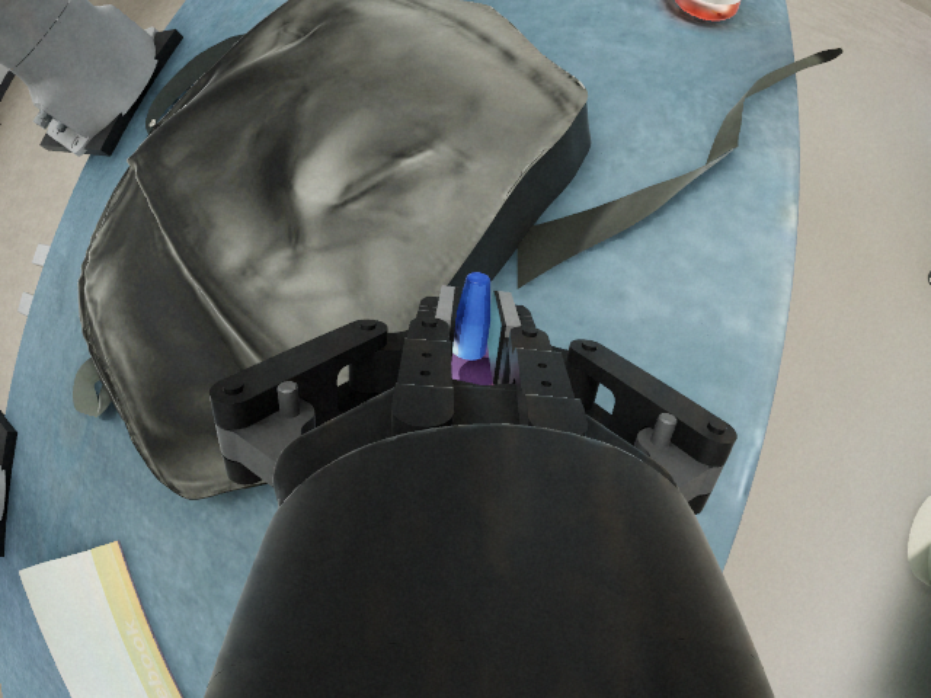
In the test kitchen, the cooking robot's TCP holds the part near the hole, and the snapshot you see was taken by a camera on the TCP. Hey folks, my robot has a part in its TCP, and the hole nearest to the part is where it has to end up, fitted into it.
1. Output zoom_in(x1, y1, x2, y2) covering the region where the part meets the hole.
zoom_in(360, 230, 530, 400)
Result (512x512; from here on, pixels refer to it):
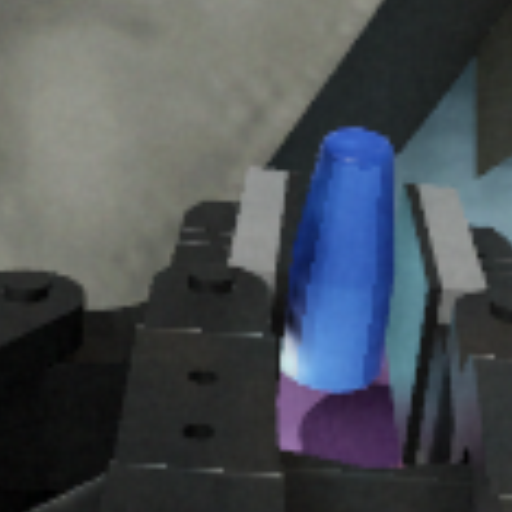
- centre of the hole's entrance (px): [364, 427]
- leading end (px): [329, 361]
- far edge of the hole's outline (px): [355, 384]
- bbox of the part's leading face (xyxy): [276, 329, 382, 394]
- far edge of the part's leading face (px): [323, 329]
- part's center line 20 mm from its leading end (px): [346, 235]
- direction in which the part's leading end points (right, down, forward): [-0.10, 0.80, 0.59]
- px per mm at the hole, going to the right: 7.1
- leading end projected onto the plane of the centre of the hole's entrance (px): [343, 429]
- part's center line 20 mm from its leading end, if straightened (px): [305, 241]

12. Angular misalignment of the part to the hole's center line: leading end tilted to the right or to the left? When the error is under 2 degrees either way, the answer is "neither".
left

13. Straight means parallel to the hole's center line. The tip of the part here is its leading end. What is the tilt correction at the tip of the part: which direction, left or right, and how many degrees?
Right, 16°
